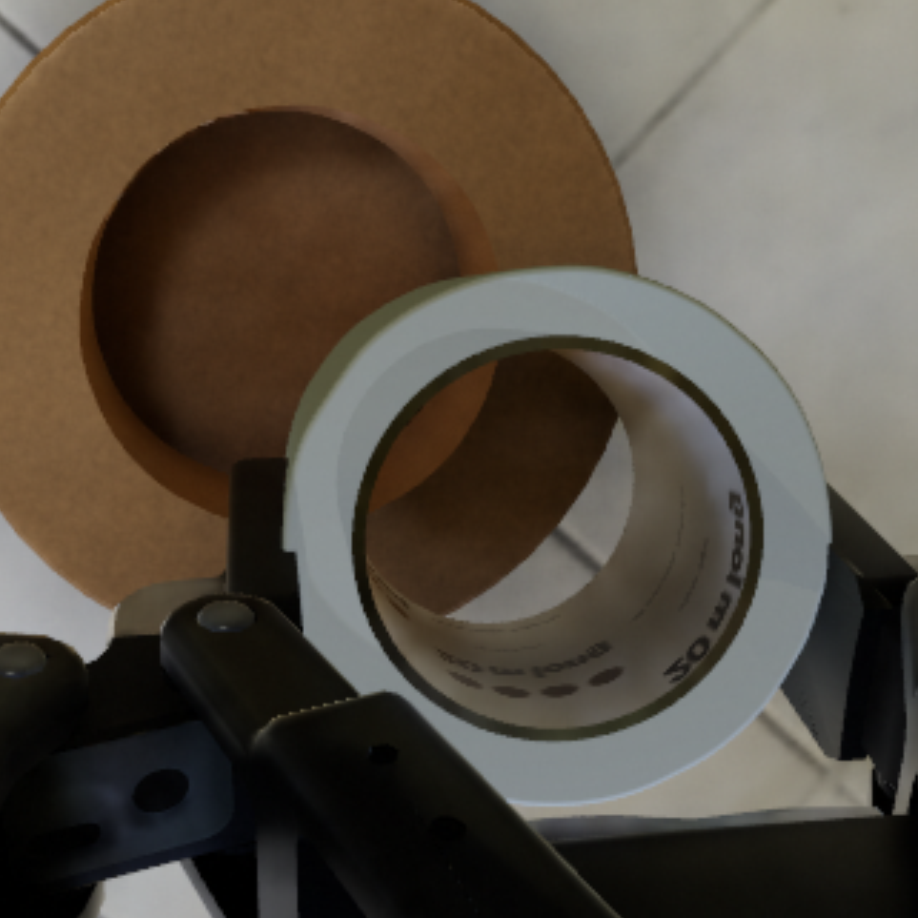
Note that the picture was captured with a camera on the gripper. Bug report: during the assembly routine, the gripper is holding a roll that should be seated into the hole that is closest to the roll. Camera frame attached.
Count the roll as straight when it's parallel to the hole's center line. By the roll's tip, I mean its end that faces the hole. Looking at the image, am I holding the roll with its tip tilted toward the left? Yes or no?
No
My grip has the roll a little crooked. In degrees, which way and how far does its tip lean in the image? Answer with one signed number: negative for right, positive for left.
-4.5°
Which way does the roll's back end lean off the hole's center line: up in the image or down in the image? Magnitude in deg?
6.6° up
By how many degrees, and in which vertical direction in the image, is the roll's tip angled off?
6.6° down
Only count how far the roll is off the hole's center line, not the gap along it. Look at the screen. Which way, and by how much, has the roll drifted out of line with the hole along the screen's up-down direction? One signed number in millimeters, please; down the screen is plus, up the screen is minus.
+21.5 mm
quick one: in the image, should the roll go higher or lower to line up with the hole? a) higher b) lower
a
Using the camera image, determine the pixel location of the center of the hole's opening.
(293, 324)
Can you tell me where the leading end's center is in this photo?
(489, 482)
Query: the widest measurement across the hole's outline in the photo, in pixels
426
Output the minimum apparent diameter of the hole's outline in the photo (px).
419
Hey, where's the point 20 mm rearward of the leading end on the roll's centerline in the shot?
(513, 503)
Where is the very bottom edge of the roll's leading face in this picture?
(486, 684)
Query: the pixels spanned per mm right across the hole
7.3
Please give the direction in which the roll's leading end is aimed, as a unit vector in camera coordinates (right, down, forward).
[0.00, -0.11, 0.99]
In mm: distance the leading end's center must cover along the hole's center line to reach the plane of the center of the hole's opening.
Unclear when looking along the axis: probably 0 to 14 mm. A side view would settle it.
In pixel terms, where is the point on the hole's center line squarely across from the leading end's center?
(296, 329)
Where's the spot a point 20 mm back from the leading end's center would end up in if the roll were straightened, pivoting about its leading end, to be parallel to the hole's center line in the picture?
(525, 521)
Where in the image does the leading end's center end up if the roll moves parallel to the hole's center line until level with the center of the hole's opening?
(480, 473)
